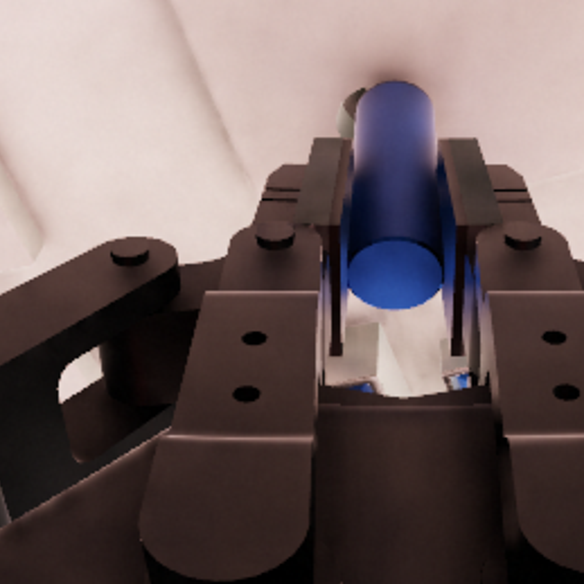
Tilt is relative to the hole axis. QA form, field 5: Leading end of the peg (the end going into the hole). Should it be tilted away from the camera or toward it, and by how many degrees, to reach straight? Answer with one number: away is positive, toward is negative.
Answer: 3.9°

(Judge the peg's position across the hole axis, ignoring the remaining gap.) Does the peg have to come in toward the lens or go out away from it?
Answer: out

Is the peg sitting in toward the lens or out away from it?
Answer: in

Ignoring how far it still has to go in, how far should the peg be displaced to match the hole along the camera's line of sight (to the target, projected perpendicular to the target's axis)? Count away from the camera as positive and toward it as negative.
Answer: +3.7 mm

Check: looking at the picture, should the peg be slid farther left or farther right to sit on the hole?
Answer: Farther left
